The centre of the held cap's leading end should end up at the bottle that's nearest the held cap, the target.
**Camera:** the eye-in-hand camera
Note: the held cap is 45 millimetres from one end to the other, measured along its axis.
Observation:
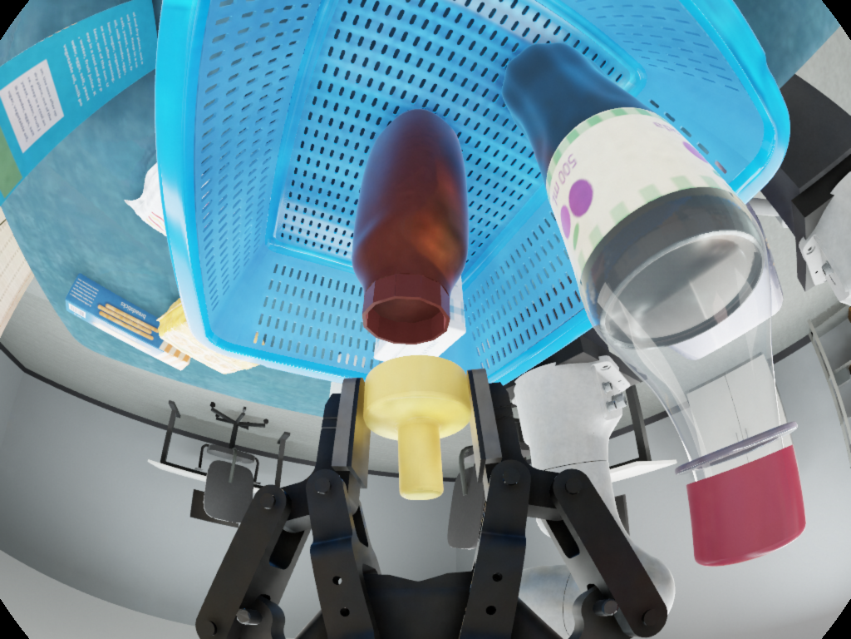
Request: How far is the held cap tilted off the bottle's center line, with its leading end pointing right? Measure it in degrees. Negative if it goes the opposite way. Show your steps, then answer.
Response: Leading end at [416, 384]
30 mm back along its center line: [419, 456]
If it were straight, that would be at [415, 459]
The difference has a component of 4.2 px right
At about 2.81 px/mm, that's 4.2 / 2.81 = 1.5 mm
Its back end leans asin(1.5 / 30) = 3° that way, so its leading end points left
Answer: -3

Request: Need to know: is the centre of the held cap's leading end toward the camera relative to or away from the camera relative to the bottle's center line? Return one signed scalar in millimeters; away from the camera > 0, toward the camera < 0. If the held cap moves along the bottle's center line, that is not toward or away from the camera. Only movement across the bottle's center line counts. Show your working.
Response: Leading end at [416, 384], bottle at [405, 322]
Gap along the axis ≈ 20.1 mm
Pushed straight on, it lands at [417, 340]
Its miss has a component of 17.4 px away from the camera
Scale that way ≈ 1.29 px/mm
Offset = 17.4 / 1.29 = 13.5 mm
Answer: 13.5

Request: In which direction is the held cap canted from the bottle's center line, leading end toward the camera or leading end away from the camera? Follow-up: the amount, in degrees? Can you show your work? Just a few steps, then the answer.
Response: If it were straight, the held cap would be seen about 67° from end-on
It's seen about 59° from end-on
Its back end leans 67 - 59 = 8° toward the camera, so its leading end points away from the camera
Answer: 8 degrees away

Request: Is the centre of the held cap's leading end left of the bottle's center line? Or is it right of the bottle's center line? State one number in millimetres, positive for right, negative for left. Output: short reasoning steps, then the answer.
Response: Leading end at [416, 384], bottle at [405, 322]
Gap along the axis ≈ 20.1 mm
Pushed straight on, it lands at [417, 340]
Its miss has a component of 11.8 px right
Scale that way ≈ 2.46 px/mm
Offset = 11.8 / 2.46 = 4.8 mm
Answer: 4.8
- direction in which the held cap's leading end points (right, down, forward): [-0.05, -0.74, 0.67]
